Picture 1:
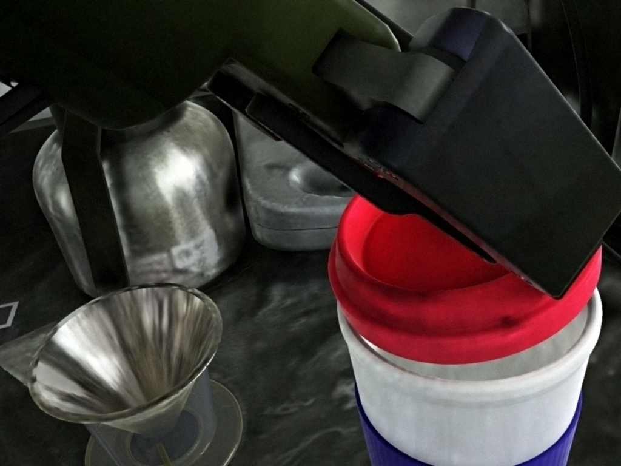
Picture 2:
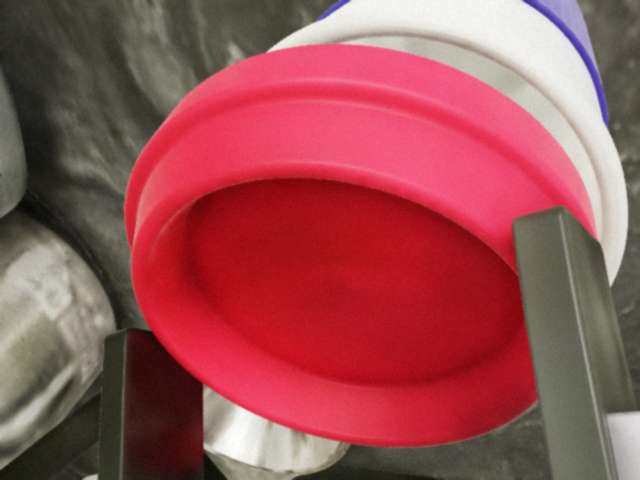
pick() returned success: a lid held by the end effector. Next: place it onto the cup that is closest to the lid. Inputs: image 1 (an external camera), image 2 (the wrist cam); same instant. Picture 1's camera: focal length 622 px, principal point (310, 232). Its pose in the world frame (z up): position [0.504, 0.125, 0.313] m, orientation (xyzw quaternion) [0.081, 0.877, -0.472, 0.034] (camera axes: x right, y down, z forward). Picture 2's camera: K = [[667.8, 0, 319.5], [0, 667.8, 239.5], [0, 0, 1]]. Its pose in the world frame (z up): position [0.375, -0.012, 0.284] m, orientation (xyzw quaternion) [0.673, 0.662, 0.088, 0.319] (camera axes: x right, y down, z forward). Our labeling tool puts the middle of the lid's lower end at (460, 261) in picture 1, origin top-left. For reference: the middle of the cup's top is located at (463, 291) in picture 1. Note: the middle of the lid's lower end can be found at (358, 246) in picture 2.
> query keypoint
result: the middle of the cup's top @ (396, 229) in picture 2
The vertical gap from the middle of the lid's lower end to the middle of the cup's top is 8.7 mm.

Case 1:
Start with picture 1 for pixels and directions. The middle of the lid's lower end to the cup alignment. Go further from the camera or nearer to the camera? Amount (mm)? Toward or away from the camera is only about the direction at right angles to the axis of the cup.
6.0 mm nearer
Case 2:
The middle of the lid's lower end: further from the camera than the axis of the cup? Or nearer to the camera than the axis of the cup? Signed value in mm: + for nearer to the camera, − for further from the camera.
-6.0
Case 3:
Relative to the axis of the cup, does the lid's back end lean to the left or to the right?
Left
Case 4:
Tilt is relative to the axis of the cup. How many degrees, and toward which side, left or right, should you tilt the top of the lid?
9 degrees, right
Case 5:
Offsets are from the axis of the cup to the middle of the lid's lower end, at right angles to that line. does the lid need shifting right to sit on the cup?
yes
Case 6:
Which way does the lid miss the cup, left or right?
left
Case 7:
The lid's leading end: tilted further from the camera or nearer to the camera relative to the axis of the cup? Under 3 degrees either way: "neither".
Further
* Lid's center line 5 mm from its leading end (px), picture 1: (458, 251)
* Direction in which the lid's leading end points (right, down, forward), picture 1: [0.30, 0.75, 0.59]
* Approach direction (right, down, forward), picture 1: [0.14, 0.82, 0.55]
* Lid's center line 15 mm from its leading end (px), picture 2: (343, 301)
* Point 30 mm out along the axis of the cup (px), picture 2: (359, 319)
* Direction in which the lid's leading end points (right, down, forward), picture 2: [0.23, -0.69, 0.69]
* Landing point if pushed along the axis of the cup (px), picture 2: (368, 223)
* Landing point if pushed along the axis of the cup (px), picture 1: (460, 280)
